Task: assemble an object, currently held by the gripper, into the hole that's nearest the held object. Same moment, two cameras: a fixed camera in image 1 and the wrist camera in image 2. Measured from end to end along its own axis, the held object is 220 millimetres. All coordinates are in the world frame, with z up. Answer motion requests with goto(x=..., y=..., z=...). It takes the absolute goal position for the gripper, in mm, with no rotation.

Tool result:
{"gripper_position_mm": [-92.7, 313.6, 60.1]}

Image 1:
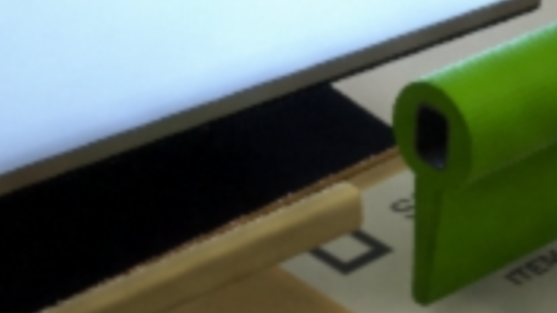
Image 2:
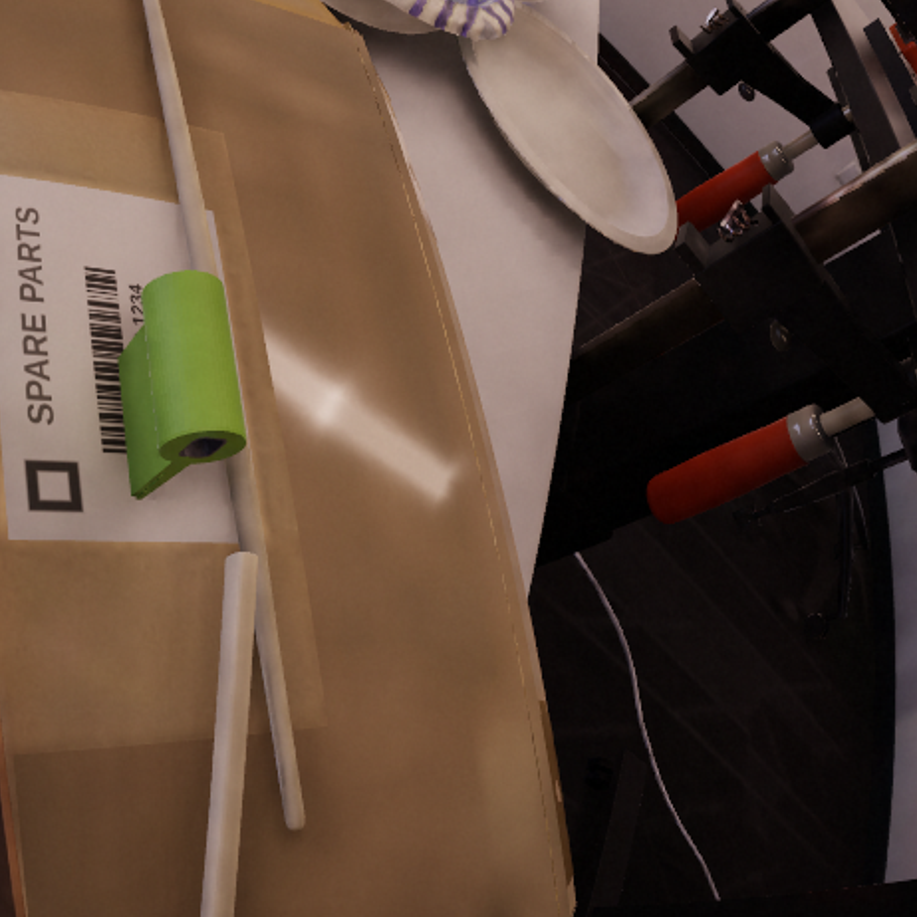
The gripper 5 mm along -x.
goto(x=-97.7, y=313.6, z=60.1)
